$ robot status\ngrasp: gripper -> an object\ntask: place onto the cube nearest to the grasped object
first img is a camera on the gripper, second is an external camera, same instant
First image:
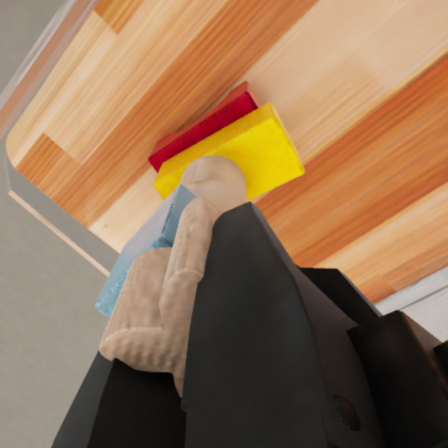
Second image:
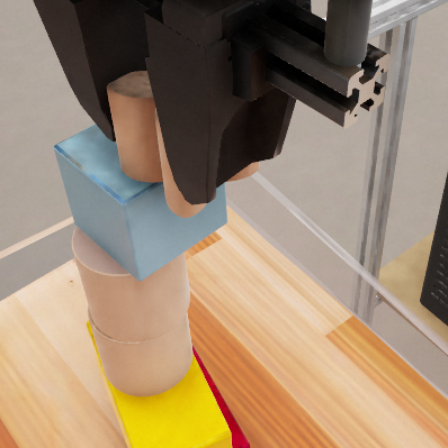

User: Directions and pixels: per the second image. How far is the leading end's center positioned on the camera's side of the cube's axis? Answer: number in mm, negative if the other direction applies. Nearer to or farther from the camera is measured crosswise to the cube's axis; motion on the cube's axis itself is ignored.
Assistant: 11.3
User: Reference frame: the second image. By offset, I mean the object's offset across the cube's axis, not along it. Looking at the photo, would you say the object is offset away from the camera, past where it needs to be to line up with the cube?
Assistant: No
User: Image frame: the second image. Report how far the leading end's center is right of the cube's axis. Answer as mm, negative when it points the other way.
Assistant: 11.6
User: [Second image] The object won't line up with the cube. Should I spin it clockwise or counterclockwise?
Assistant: Spin it 2° clockwise.
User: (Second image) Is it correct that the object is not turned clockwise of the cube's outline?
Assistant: Yes
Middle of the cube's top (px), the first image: (174, 310)
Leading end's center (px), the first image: (206, 265)
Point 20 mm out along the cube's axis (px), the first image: (160, 381)
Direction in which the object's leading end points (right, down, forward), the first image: [0.16, -0.47, 0.87]
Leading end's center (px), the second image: (190, 166)
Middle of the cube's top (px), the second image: (138, 144)
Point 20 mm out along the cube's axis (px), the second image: (126, 77)
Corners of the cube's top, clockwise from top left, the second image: (50, 145), (151, 92), (224, 143), (122, 205)
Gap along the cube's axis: 0.6 mm
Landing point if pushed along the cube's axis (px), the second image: (190, 168)
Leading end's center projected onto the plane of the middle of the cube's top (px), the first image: (207, 263)
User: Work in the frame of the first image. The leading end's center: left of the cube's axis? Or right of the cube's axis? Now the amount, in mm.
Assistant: Right, 5.5 mm
